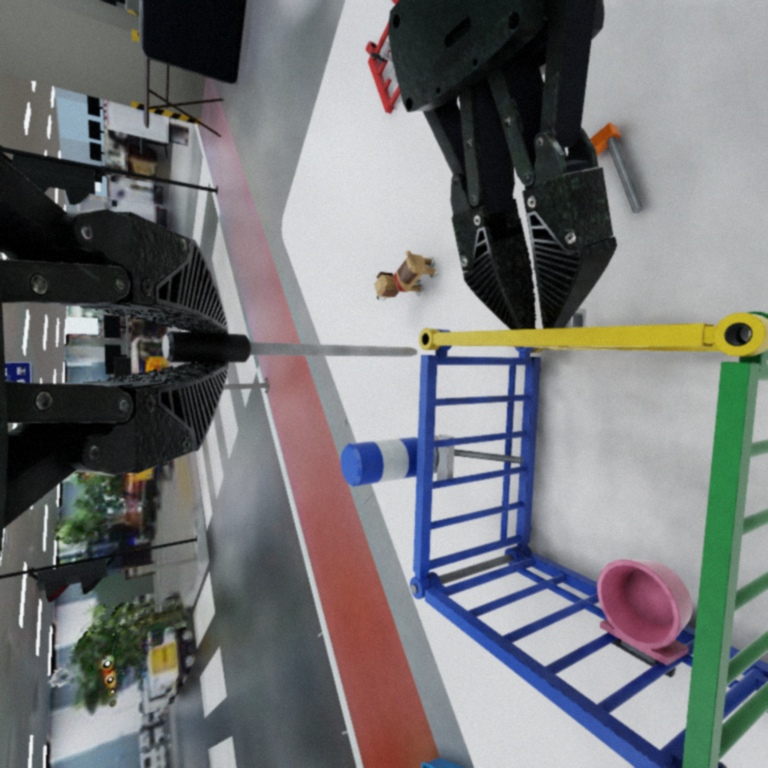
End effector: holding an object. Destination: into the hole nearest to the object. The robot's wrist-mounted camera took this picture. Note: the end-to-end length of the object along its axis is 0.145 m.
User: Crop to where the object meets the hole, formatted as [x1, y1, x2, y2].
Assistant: [360, 300, 460, 400]
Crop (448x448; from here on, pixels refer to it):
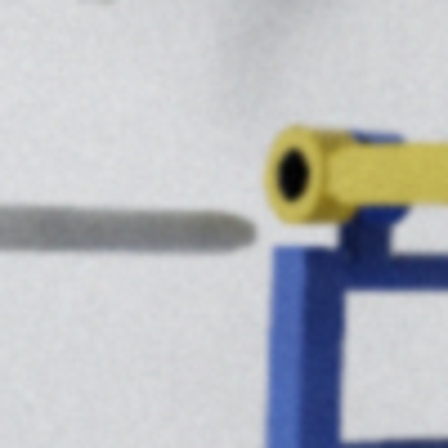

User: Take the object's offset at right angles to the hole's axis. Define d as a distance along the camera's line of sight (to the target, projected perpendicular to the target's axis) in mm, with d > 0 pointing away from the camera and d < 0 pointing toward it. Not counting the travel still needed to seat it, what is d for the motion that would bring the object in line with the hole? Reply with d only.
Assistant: 1.7

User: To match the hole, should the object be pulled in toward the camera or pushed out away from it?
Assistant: Pushed out

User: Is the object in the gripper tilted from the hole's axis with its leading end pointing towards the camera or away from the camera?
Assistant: away

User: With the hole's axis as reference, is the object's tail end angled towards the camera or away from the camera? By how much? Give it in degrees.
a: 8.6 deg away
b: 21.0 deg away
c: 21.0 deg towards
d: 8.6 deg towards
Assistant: d
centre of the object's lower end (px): (248, 233)
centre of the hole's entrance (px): (292, 175)
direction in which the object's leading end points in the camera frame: [0.76, -0.03, 0.65]
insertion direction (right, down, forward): [0.85, -0.02, 0.53]
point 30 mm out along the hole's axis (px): (113, 167)
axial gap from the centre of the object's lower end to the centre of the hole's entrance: 8.5 mm
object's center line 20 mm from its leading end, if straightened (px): (128, 230)
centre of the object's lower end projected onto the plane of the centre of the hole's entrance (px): (297, 234)
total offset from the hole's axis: 8.5 mm
